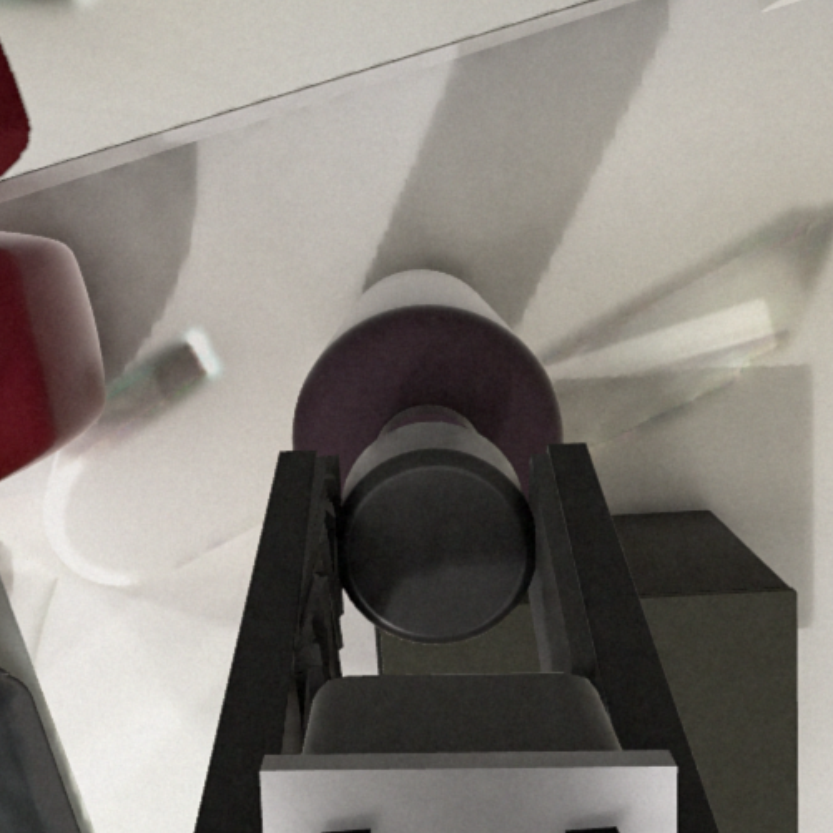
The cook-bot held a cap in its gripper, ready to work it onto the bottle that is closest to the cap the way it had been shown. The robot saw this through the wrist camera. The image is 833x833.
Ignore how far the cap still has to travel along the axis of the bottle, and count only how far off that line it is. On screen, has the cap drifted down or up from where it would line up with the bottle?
Up
